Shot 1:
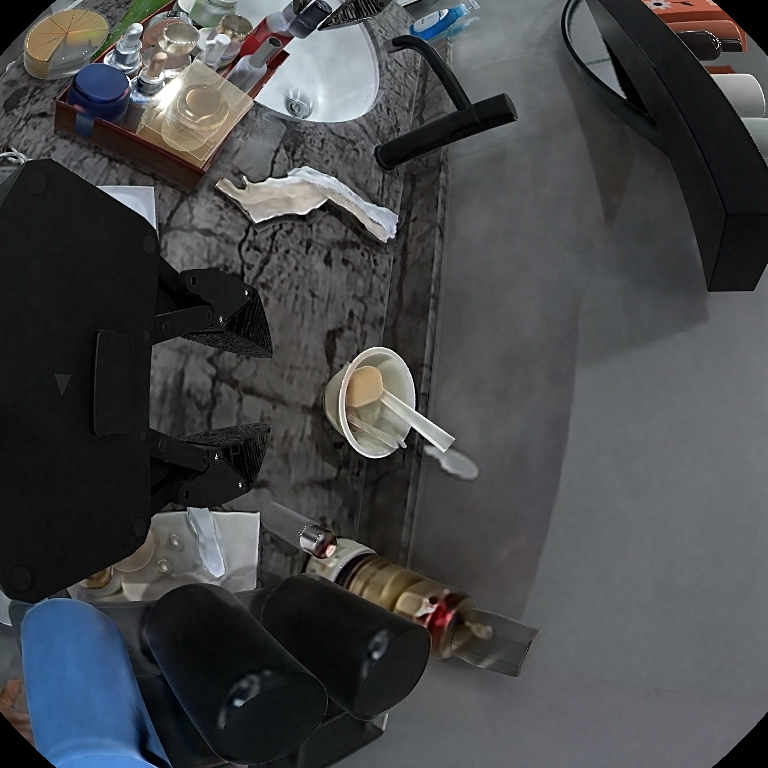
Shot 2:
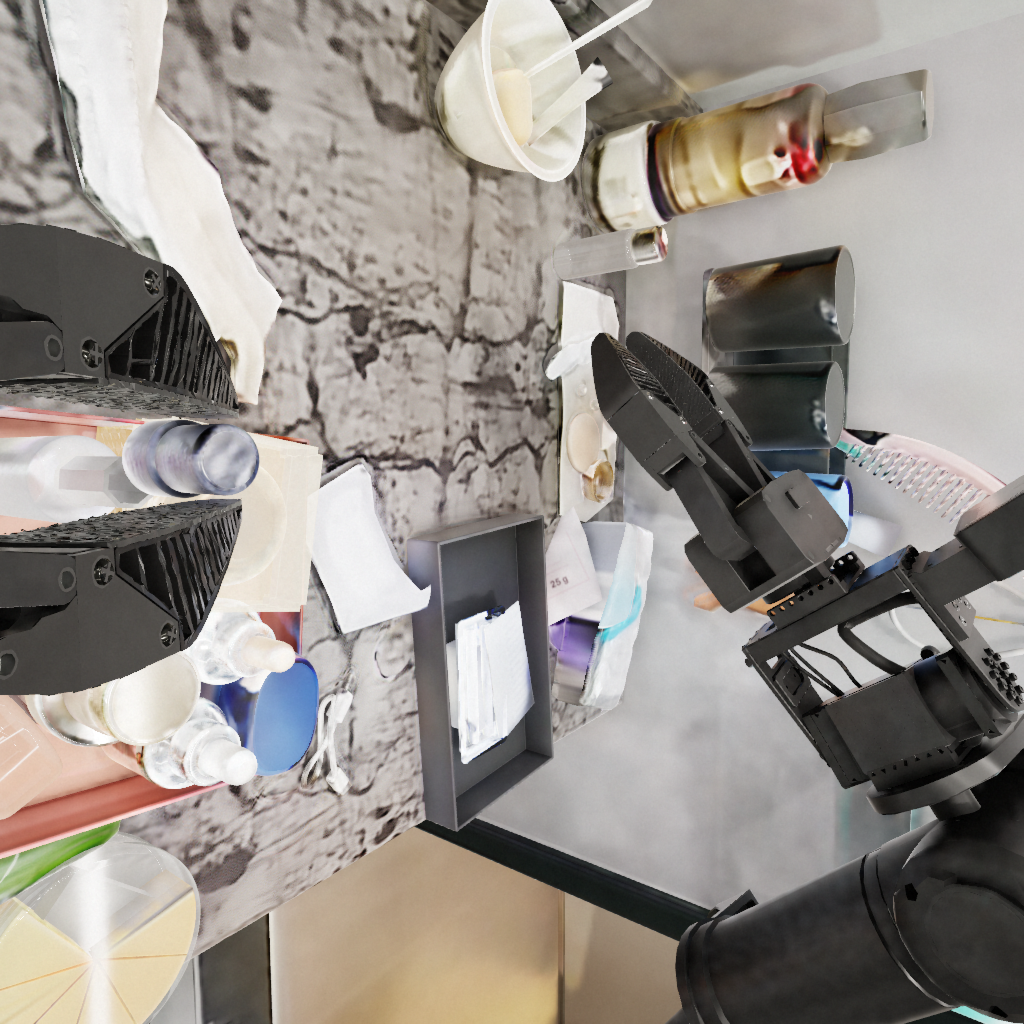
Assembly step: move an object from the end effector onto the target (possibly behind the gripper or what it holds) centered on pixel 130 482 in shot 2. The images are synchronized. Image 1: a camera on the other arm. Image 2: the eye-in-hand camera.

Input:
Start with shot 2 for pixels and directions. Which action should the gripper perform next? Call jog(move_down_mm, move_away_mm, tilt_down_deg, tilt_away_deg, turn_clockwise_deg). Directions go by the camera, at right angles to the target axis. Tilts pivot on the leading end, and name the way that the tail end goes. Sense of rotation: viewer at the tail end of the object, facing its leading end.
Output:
jog(7.2, 1.8, 0, 1, 0)
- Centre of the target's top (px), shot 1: (274, 42)
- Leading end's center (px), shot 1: (296, 30)
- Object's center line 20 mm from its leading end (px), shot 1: (312, 16)
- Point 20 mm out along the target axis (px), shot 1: (288, 28)
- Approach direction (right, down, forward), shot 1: [-0.74, 0.00, 0.67]
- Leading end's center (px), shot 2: (161, 458)
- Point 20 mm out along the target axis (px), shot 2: (164, 484)
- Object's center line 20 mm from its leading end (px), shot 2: (198, 459)
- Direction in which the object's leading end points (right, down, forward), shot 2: [-0.79, -0.05, 0.61]
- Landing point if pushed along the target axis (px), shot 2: (124, 458)
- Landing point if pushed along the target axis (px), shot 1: (281, 45)
